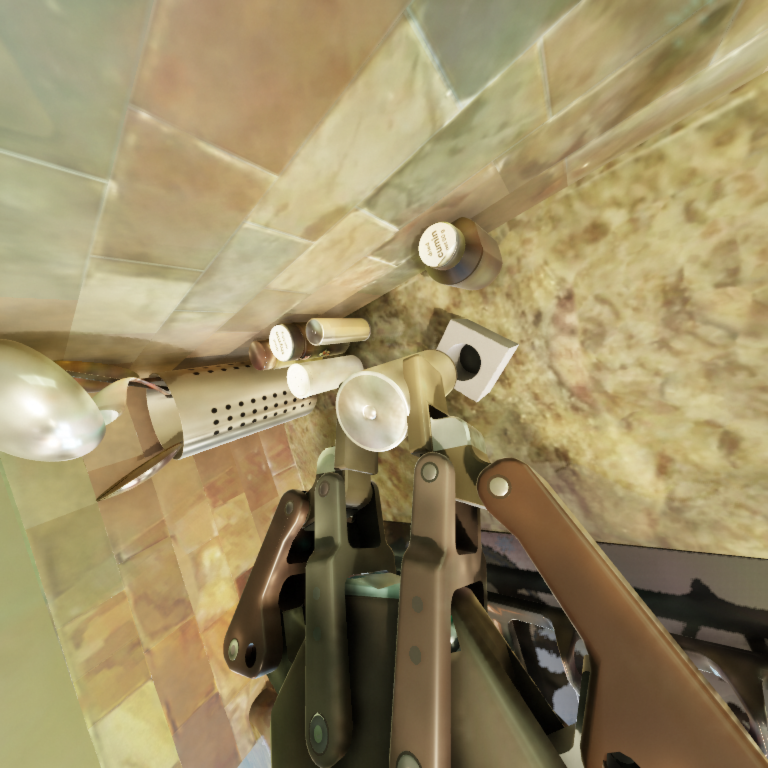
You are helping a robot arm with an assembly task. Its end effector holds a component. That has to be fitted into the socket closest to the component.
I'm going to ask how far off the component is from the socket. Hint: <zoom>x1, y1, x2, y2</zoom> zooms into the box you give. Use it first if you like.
<zoom>300, 250, 580, 530</zoom>
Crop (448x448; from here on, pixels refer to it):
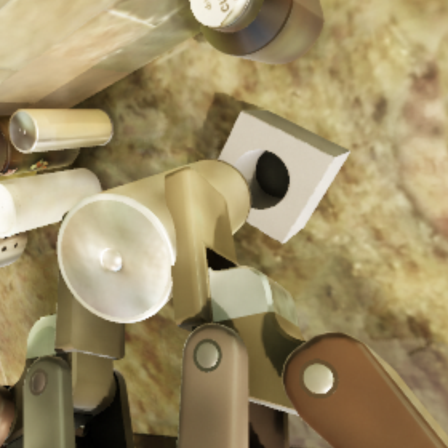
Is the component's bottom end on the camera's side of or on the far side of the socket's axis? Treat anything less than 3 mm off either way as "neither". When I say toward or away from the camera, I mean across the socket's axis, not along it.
camera's side
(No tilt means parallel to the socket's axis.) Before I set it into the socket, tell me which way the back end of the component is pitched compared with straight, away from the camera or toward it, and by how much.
Toward the camera by 8.3°
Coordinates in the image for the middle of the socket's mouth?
[258, 179]
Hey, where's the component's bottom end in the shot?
[210, 199]
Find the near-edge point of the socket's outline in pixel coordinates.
[287, 169]
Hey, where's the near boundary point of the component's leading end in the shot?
[248, 184]
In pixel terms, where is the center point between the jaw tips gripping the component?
[139, 200]
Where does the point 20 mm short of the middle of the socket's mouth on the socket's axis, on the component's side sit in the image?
[245, 184]
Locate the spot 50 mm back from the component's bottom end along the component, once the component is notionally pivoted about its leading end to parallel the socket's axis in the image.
[137, 226]
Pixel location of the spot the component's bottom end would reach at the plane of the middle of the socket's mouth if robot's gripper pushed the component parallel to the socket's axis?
[277, 174]
